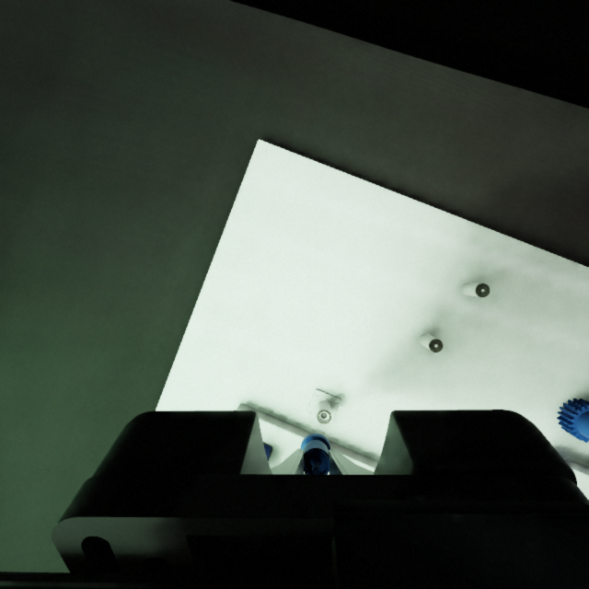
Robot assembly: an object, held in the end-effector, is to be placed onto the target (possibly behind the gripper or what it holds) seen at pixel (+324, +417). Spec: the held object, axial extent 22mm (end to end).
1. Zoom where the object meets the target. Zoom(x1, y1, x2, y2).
zoom(260, 380, 370, 490)
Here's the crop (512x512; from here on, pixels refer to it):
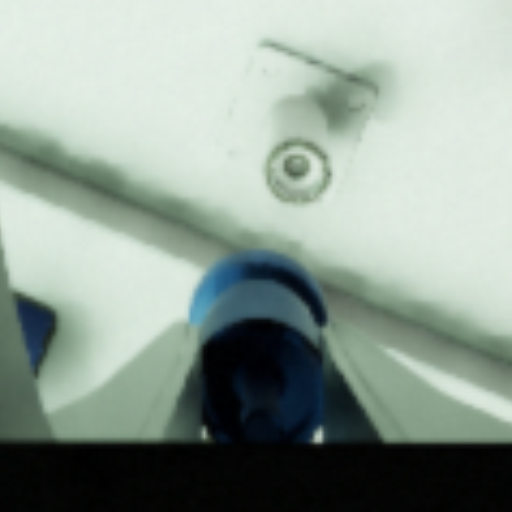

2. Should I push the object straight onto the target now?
Not yet. Swing the object's back end 3.5 degrees further from the camera, pivoting on its leading end. Shift the object 4.7 mm to the right. Then guide it straight on.
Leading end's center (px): [258, 316]
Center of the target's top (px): [297, 173]
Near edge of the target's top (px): [296, 140]
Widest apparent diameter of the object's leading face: 142 px
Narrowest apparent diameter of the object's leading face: 135 px
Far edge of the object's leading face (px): [260, 386]
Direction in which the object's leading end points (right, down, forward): [0.05, 0.00, 1.00]
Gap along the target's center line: 33.3 mm
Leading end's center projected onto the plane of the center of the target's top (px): [260, 176]
